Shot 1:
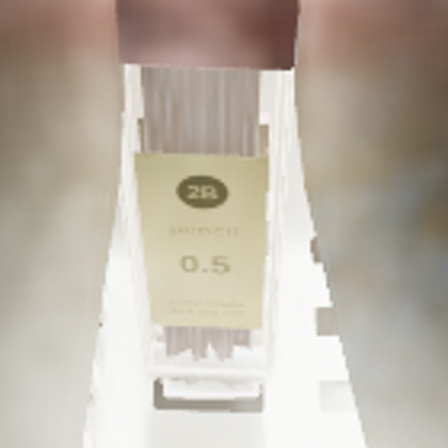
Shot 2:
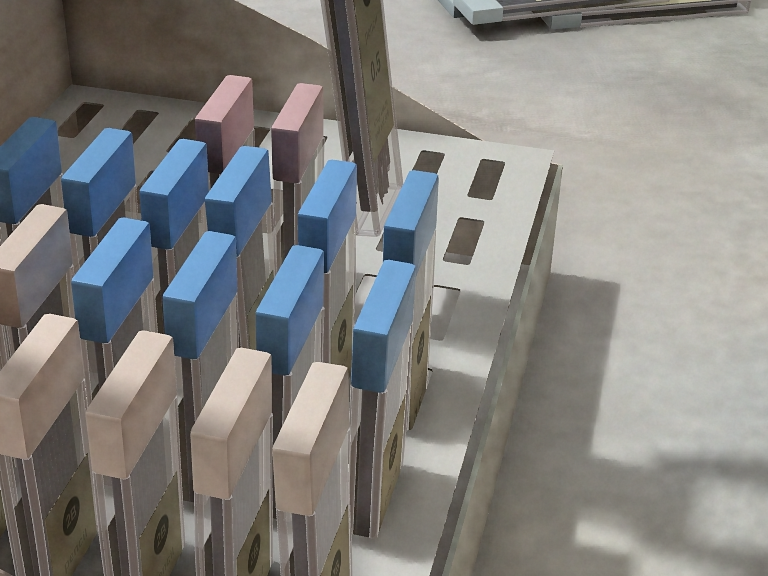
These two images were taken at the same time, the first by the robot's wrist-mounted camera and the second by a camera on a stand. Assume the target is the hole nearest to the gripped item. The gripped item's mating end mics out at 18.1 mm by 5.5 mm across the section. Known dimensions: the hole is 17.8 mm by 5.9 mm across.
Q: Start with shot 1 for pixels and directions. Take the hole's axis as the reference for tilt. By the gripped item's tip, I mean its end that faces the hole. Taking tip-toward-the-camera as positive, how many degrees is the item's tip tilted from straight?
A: 7 degrees

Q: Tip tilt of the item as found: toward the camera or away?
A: As found, the tip is tilted 7° toward the camera.

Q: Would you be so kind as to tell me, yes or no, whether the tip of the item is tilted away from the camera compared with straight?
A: No

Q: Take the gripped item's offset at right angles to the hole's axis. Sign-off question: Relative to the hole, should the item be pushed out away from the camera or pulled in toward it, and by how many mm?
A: Out away from the camera, 2 mm

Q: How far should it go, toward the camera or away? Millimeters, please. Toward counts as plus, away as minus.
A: -2 mm

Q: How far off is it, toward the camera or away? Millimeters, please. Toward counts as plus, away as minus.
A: +2 mm
